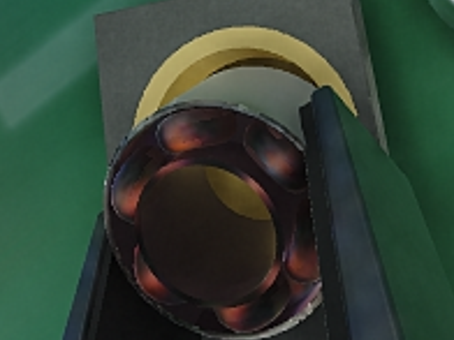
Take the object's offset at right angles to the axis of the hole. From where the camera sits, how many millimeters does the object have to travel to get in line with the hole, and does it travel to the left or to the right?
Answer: 6.3 mm, to the left

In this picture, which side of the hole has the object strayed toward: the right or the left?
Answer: It has strayed toward the right.

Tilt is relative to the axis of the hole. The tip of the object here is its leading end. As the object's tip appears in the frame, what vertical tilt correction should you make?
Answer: Tip tilted down

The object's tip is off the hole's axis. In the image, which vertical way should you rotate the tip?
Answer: Down

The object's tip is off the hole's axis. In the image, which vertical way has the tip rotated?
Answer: Up

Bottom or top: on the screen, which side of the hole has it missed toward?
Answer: bottom

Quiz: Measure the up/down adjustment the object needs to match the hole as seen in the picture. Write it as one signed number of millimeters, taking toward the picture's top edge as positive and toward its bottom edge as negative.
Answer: +4.7 mm

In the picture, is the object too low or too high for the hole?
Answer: It's too low in the picture.
